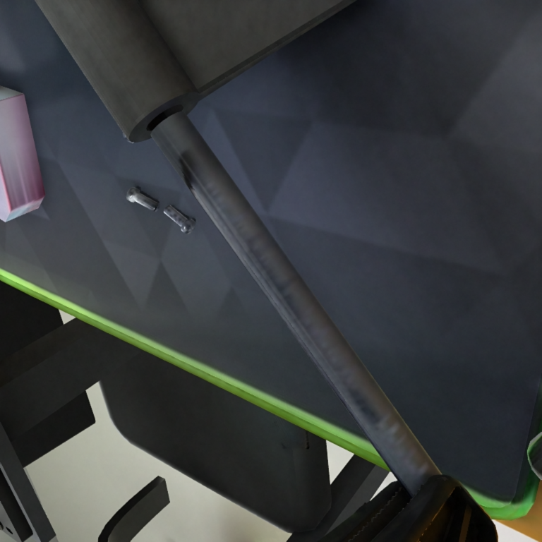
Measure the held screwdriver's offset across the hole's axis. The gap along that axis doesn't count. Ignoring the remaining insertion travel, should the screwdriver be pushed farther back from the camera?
Yes.
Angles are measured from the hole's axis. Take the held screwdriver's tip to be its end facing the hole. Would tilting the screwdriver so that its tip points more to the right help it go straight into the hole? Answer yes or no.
yes
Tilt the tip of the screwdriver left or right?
Right
